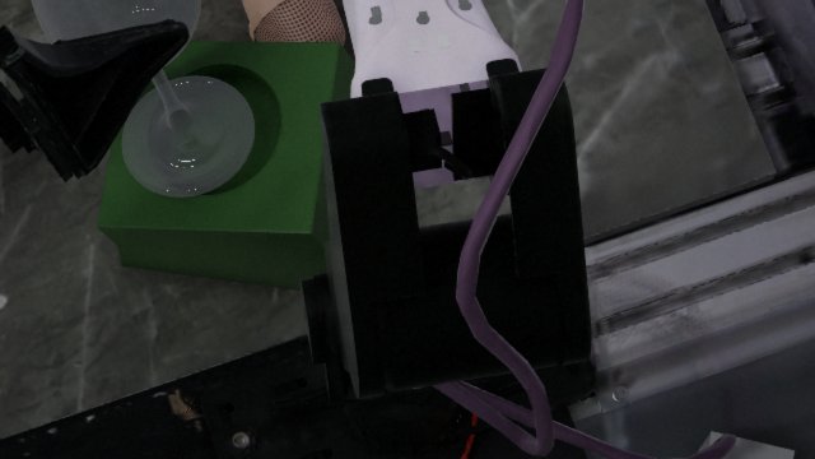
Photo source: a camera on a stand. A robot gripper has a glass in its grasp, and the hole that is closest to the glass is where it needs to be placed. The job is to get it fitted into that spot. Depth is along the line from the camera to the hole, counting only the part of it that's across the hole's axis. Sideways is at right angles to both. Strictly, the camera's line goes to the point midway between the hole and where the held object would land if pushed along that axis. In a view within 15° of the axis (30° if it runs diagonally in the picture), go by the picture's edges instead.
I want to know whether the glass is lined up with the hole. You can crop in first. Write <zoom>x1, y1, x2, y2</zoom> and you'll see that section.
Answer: <zoom>0, 0, 390, 390</zoom>
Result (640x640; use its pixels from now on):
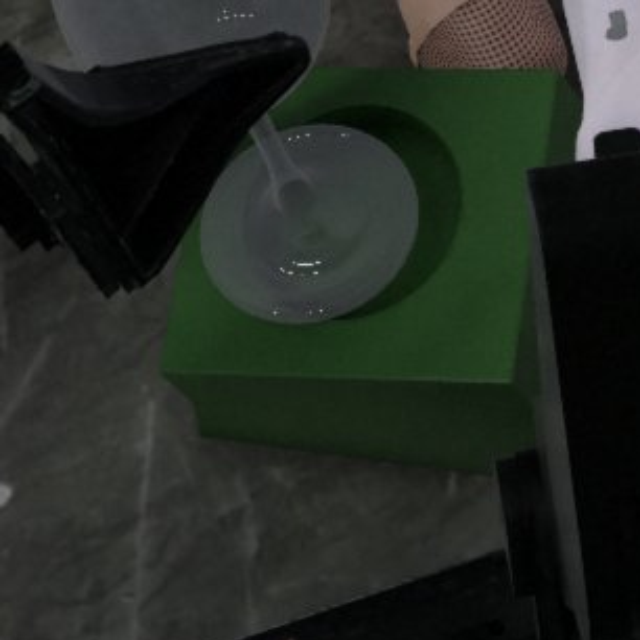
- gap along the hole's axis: 8.2 mm
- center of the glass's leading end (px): (310, 226)
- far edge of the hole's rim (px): (284, 138)
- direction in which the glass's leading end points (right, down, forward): [0.17, 0.45, 0.88]
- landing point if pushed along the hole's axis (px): (319, 236)
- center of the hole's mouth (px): (351, 211)
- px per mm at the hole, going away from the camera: 2.8
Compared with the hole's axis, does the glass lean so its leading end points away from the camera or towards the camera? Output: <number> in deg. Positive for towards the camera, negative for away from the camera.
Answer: 1
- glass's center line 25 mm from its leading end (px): (291, 188)
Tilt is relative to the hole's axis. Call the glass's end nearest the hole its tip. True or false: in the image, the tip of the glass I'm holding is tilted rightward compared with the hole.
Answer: False
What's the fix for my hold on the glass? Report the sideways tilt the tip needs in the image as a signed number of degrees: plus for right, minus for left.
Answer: 9°
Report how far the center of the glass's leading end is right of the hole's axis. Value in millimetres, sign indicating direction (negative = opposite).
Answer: -12.6
